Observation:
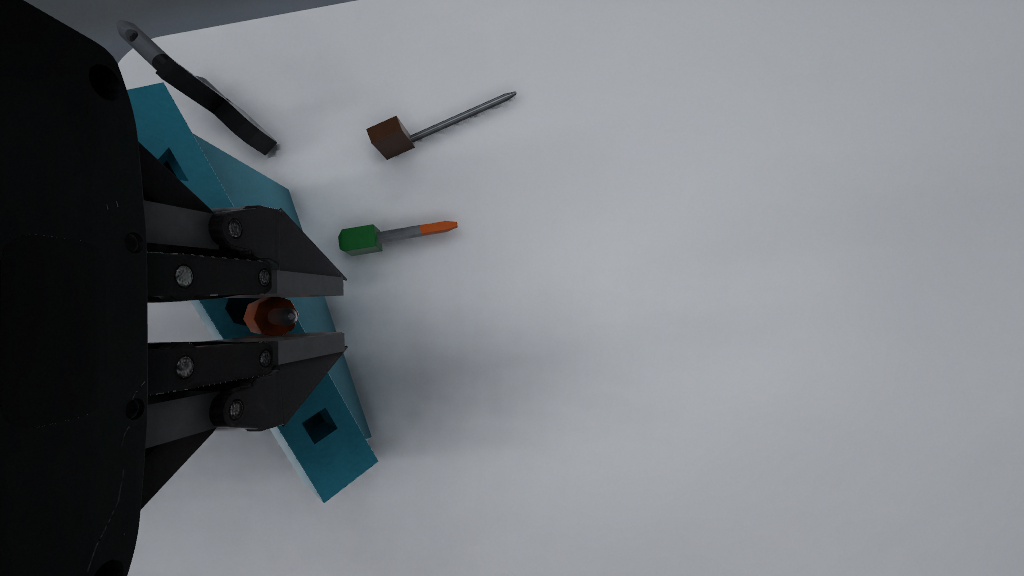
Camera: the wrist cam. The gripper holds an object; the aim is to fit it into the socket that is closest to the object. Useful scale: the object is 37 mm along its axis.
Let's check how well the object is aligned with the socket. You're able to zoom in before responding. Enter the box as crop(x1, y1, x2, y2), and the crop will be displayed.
crop(200, 260, 310, 370)
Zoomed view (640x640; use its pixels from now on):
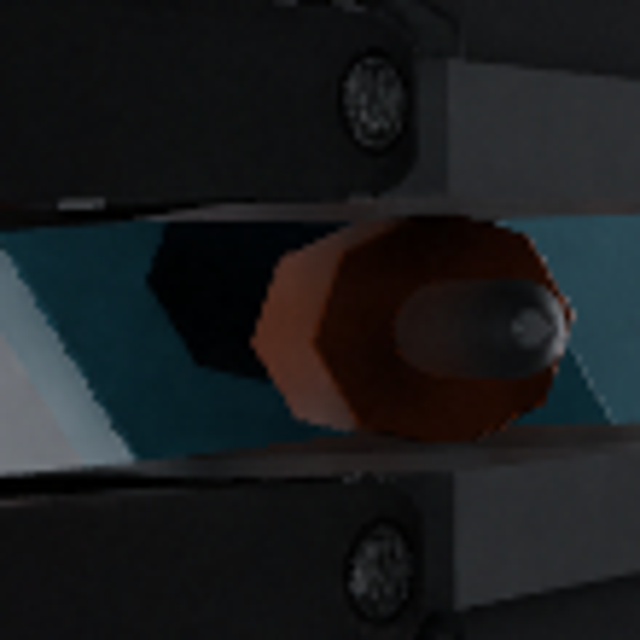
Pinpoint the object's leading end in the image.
[376, 329]
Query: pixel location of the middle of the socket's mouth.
[287, 268]
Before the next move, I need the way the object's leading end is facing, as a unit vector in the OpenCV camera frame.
[-0.61, 0.05, 0.79]
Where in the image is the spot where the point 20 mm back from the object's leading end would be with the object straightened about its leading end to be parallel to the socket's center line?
[453, 328]
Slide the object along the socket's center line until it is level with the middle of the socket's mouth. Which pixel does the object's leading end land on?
[323, 329]
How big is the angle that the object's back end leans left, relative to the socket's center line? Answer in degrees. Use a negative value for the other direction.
0
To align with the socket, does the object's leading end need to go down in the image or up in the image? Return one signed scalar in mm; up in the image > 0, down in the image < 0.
3.8
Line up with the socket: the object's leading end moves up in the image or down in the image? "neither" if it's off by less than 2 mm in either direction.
up
